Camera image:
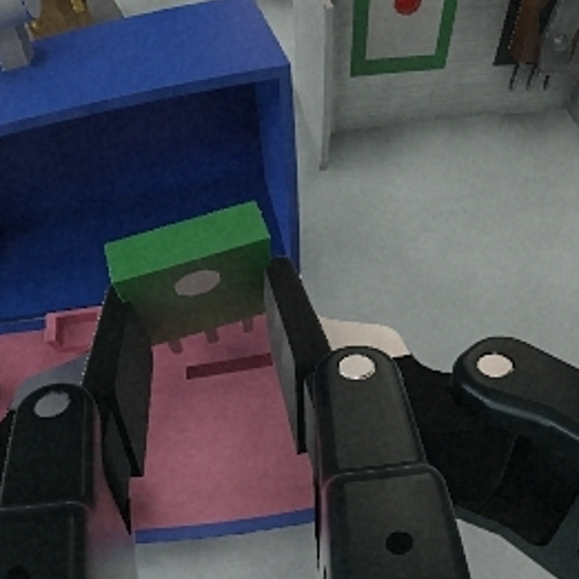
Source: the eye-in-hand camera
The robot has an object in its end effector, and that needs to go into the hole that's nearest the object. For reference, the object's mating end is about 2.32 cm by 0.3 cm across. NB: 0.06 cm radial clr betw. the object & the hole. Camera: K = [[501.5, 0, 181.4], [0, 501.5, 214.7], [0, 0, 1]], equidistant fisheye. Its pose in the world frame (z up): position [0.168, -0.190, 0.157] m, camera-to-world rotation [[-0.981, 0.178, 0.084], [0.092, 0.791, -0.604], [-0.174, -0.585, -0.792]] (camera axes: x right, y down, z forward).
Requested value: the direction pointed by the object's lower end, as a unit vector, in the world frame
[0.02, -0.03, -1.00]
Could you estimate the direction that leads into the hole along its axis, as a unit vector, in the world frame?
[0.00, 0.00, -1.00]
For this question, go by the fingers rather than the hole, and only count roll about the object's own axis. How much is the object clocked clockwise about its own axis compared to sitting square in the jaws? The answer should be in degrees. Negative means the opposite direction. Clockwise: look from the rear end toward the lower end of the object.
-9
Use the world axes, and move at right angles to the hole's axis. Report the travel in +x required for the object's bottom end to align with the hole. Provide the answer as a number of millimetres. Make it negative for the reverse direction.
-3.0
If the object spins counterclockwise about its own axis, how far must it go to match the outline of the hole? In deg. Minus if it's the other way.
-8
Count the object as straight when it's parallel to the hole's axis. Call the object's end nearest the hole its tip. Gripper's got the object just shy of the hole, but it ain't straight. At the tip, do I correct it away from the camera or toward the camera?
Toward
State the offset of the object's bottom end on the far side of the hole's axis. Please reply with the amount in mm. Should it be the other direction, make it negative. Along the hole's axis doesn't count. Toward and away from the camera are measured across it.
5.9
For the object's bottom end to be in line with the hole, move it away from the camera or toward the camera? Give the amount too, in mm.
Toward, 5.9 mm
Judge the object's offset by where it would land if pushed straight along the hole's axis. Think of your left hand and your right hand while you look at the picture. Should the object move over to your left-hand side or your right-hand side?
It should move over to the right-hand side.
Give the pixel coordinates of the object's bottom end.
(213, 342)
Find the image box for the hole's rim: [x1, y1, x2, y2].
[186, 353, 271, 379]
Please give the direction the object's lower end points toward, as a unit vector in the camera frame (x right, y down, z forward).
[0.15, 0.56, 0.81]
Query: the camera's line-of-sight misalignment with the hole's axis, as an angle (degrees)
19 degrees
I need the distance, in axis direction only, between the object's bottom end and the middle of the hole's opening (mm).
6.8 mm
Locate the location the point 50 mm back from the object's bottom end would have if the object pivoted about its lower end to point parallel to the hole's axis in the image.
(182, 245)
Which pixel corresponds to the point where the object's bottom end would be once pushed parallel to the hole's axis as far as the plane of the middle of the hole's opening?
(216, 350)
